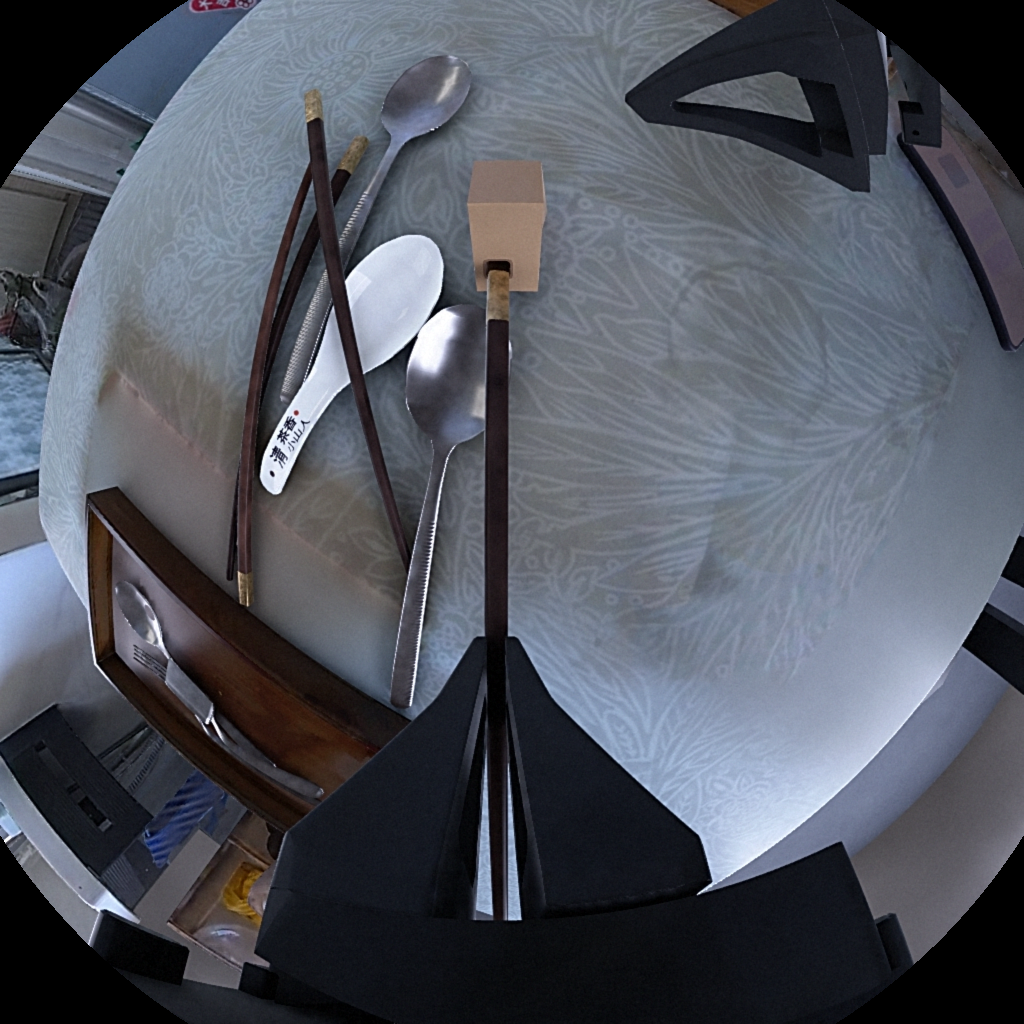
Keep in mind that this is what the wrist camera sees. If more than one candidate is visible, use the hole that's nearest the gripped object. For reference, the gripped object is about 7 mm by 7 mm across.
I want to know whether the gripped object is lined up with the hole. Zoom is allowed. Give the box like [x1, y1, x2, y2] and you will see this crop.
[440, 230, 550, 340]
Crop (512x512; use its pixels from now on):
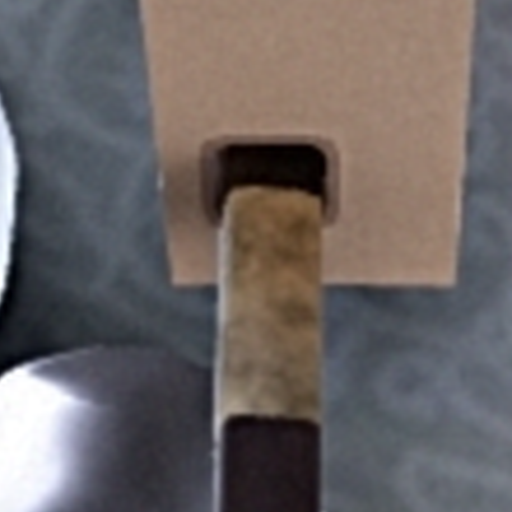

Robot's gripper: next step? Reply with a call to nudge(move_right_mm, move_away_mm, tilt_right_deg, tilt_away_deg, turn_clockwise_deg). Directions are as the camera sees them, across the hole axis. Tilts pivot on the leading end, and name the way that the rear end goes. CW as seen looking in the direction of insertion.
nudge(-0.2, -0.3, -1, -3, -10)

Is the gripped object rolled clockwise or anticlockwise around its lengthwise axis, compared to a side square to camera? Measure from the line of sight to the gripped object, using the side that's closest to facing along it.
clockwise

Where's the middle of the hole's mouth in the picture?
[270, 183]

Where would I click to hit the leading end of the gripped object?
[271, 210]

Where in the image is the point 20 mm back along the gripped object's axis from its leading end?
[267, 421]

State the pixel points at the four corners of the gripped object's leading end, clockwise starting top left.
[229, 175], [326, 184], [311, 244], [218, 236]

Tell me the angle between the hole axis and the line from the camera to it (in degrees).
43.8 degrees

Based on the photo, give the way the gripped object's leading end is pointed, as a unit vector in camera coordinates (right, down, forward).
[0.00, -0.99, 0.16]

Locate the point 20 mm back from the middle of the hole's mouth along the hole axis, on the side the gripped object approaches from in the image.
[260, 378]

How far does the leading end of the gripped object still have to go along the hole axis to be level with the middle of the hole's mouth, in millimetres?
2.7 mm

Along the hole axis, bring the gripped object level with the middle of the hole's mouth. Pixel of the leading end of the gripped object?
[272, 186]
